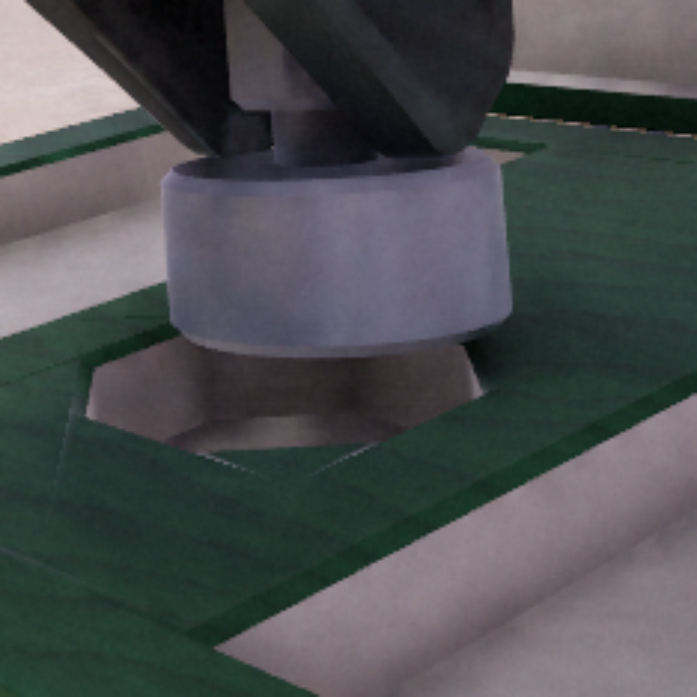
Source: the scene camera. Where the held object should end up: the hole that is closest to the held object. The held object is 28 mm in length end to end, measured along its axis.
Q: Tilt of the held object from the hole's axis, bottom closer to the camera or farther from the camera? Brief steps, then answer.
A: Bottom at (339, 324)
10 mm back along its center line: (329, 194)
If it were straight, that would be at (328, 197)
The difference has a component of 3.8 px farther from the camera
At about 3.24 px/mm, that's 3.8 / 3.24 = 1.2 mm
Its tail end leans asin(1.2 / 10) = 7° that way, so its bottom points closer to the camera
Answer: Closer

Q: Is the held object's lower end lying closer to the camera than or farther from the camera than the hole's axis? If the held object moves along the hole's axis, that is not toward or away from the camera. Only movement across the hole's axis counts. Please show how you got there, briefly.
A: Bottom at (339, 324), hole at (277, 370)
Gap along the axis ≈ 2.2 mm
Pushed straight in, it lands at (342, 352)
Its miss has a component of 14.3 px farther from the camera
Scale that way ≈ 4.38 px/mm
Offset = 14.3 / 4.38 = 3.3 mm
Answer: Farther

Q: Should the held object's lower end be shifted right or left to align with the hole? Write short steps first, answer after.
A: Bottom at (339, 324), hole at (277, 370)
Gap along the axis ≈ 2.2 mm
Pushed straight in, it lands at (342, 352)
Its miss has a component of 65.9 px right
Scale that way ≈ 13.19 px/mm
Offset = 65.9 / 13.19 = 5.0 mm
Answer: Left

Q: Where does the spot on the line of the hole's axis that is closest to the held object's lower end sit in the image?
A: (275, 341)

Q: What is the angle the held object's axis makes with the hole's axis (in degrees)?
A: 7°
